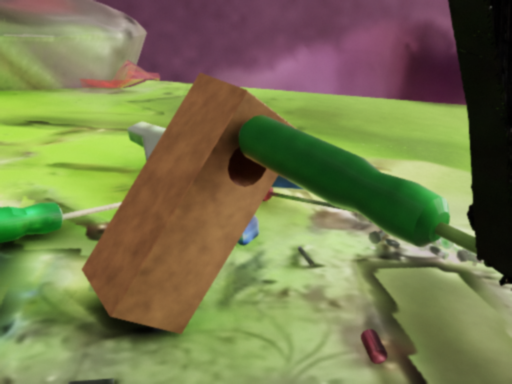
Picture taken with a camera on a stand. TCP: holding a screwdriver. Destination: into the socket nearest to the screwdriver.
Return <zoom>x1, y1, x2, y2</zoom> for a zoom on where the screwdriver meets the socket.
<zoom>200, 60, 380, 240</zoom>
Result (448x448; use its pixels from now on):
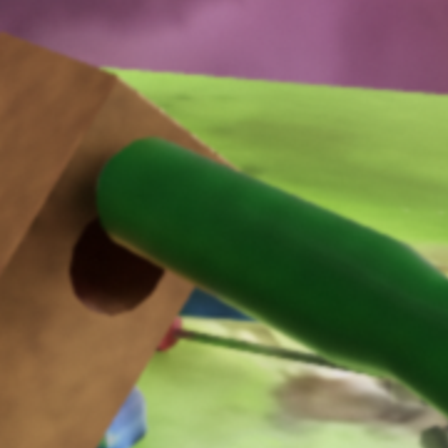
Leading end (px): (124, 182)
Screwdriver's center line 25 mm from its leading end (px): (227, 232)
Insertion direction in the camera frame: [-0.56, -0.36, 0.75]
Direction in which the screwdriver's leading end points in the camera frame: [-0.57, -0.36, 0.74]
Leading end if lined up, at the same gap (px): (122, 261)
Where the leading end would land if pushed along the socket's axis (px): (122, 181)
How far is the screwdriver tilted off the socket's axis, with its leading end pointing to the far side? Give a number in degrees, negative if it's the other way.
-1
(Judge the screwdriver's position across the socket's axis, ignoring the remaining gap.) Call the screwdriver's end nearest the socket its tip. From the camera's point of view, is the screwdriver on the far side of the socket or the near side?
The near side
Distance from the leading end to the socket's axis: 12.9 mm
